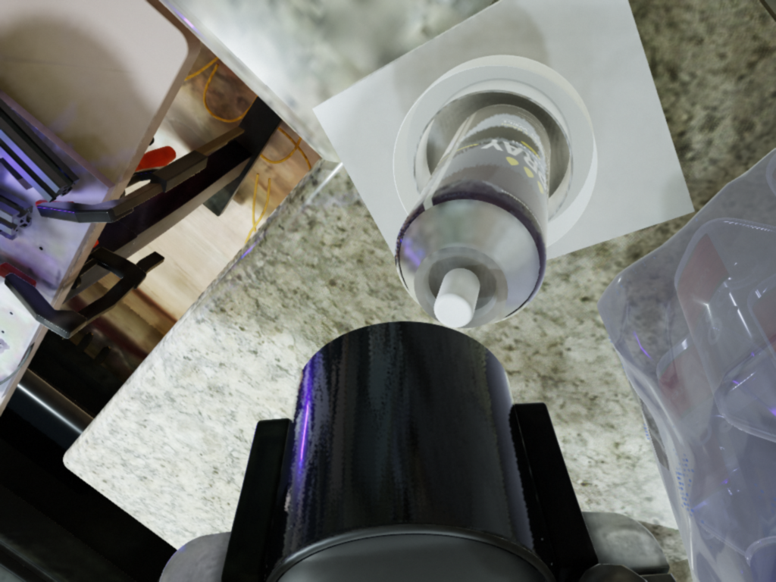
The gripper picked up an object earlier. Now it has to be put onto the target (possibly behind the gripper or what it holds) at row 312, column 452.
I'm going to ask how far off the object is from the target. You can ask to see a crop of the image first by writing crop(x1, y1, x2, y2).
crop(200, 182, 600, 582)
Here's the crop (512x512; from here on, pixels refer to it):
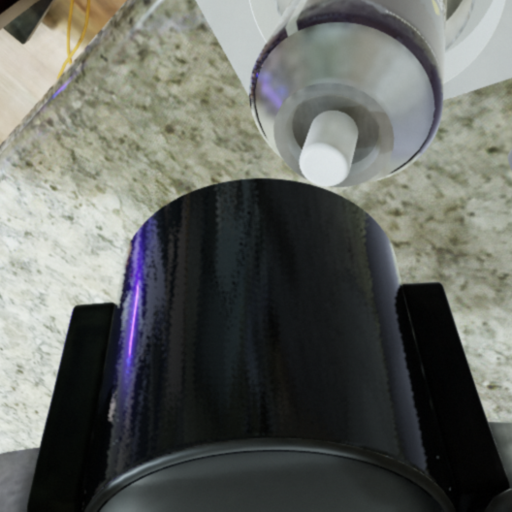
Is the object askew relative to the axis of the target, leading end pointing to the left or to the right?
Left
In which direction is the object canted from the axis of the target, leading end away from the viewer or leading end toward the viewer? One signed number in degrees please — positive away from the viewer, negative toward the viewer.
-1.4
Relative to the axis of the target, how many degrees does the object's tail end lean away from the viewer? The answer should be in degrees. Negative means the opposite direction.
1.4
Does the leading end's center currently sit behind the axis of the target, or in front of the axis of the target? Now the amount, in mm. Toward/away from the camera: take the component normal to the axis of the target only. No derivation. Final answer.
3.7 mm behind
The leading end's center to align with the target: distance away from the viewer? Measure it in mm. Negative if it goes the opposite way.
-3.7
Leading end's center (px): (259, 284)
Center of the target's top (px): (323, 167)
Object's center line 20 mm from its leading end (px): (262, 374)
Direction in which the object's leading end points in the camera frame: [0.00, -0.59, 0.81]
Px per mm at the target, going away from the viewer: 3.6
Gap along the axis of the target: 39.0 mm
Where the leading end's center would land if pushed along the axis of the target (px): (297, 172)
